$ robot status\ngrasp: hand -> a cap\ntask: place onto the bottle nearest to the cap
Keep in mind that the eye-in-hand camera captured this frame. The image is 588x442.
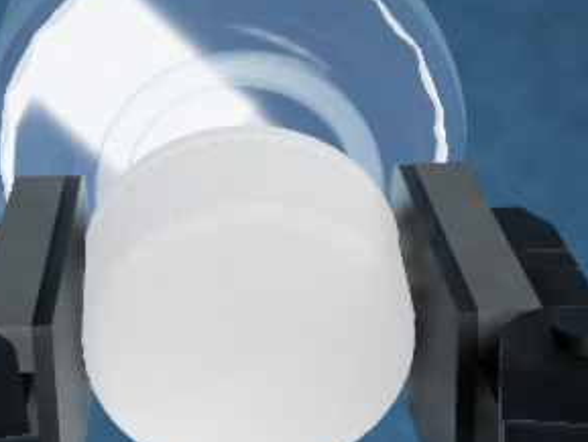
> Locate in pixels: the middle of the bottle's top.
[239, 199]

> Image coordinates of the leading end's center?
[241, 264]

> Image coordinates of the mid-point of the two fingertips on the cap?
[243, 285]

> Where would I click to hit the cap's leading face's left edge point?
[84, 279]

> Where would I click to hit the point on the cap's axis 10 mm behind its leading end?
[246, 321]

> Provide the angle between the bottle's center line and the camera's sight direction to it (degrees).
21

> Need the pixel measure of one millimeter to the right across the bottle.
9.3

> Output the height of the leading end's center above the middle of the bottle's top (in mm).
13

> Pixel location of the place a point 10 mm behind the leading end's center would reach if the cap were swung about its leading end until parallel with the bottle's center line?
[245, 307]

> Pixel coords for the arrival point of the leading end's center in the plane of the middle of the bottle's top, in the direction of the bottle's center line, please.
[236, 217]

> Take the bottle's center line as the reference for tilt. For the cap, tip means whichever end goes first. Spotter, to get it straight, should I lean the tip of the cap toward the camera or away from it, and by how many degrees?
Away from the camera, 9°

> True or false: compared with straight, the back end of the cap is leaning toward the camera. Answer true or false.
false

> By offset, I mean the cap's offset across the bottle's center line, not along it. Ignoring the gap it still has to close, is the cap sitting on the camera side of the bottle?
No

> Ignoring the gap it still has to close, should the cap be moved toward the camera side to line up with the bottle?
Yes

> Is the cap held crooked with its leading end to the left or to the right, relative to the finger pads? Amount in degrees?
1° left
